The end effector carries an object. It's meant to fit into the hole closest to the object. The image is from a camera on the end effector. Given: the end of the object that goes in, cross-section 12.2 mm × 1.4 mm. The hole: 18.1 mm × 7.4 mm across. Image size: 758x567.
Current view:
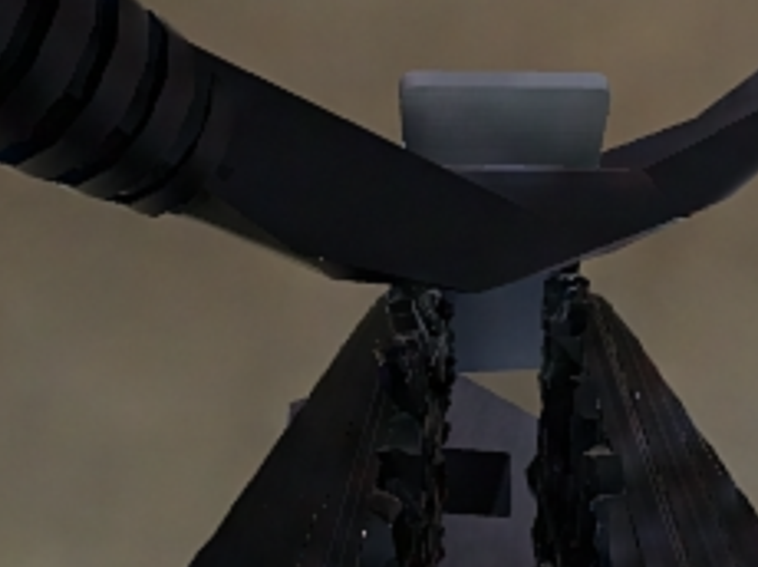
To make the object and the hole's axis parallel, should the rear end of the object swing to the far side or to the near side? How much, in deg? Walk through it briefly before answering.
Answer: If it were straight, the object would be seen about 38° from end-on
It's seen about 32° from end-on
Its rear end leans 38 - 32 = 6° to the near side, so its leading end points to the far side
So: 6° to the far side
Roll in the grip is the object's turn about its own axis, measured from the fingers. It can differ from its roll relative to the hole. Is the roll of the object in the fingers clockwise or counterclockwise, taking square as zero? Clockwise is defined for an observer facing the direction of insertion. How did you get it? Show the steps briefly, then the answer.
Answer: Across its leading end, its midline runs from (419, 368) to (560, 362)
Square in the fingers, that would run from (419, 363) to (560, 367)
So it's rolled about 5° counterclockwise
So: counterclockwise
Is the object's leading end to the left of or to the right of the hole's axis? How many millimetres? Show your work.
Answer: Leading end at (490, 365), hole at (419, 477)
Gap along the axis ≈ 18.6 mm
Pushed straight in, it lands at (461, 478)
Its miss has a component of 41.7 px right
Scale that way ≈ 10.26 px/mm
Offset = 41.7 / 10.26 = 4.1 mm
So: 4.1 mm right
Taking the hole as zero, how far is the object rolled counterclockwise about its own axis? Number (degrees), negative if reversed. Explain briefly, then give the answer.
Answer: Across its leading end, its midline runs from (419, 368) to (560, 362)
Matched to the hole, that would run from (419, 363) to (560, 367)
So it's rolled about 5° counterclockwise
So: 5
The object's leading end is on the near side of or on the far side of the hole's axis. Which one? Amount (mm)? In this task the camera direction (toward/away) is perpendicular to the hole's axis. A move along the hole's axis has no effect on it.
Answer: 0.8 mm to the far side
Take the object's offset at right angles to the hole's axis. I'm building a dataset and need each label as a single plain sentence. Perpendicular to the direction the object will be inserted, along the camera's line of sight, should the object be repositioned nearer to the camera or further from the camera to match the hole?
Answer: It should be repositioned nearer to the camera.
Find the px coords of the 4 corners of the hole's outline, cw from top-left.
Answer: (328, 438), (511, 452), (511, 518), (319, 505)
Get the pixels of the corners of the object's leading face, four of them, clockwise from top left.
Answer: (418, 361), (559, 355), (561, 369), (419, 376)
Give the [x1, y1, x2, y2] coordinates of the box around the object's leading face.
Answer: [418, 355, 561, 376]
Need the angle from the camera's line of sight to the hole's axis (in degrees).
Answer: 31
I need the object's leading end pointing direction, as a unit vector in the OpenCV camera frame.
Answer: [-0.10, 0.58, 0.81]
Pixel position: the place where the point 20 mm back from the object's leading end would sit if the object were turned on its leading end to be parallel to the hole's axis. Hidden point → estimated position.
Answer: (534, 191)
